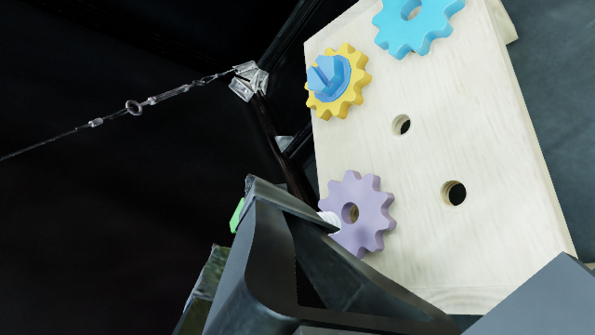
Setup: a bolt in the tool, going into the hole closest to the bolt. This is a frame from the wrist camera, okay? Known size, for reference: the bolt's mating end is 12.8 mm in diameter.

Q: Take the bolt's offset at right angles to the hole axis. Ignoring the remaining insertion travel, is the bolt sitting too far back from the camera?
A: No.
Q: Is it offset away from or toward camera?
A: Toward
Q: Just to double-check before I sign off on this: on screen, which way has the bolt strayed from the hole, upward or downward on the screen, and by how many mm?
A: Downward, 6.6 mm
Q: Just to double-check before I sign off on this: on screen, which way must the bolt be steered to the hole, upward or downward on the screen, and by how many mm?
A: Upward, 6.6 mm
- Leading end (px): x=334, y=223
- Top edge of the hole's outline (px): x=350, y=202
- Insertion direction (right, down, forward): [0.72, 0.16, 0.68]
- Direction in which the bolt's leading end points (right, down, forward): [0.68, 0.08, 0.73]
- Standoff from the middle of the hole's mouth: 20.9 mm
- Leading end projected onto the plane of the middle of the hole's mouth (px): x=357, y=225
